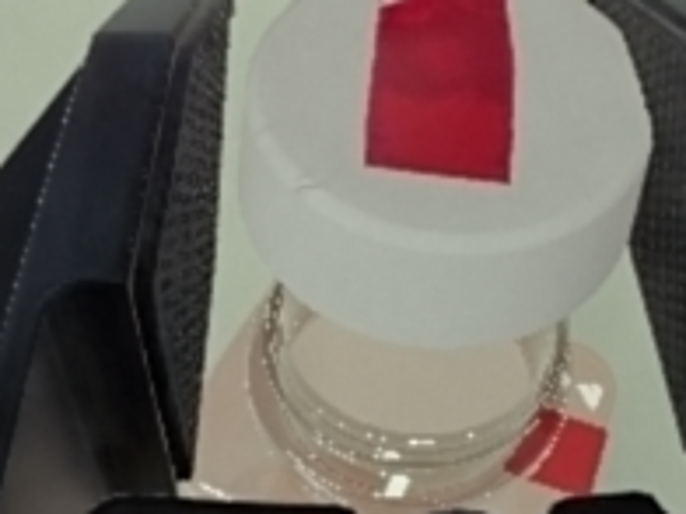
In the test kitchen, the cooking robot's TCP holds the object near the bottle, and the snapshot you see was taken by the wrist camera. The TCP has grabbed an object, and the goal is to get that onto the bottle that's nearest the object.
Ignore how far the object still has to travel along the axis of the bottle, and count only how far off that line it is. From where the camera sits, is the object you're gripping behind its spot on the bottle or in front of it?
Behind
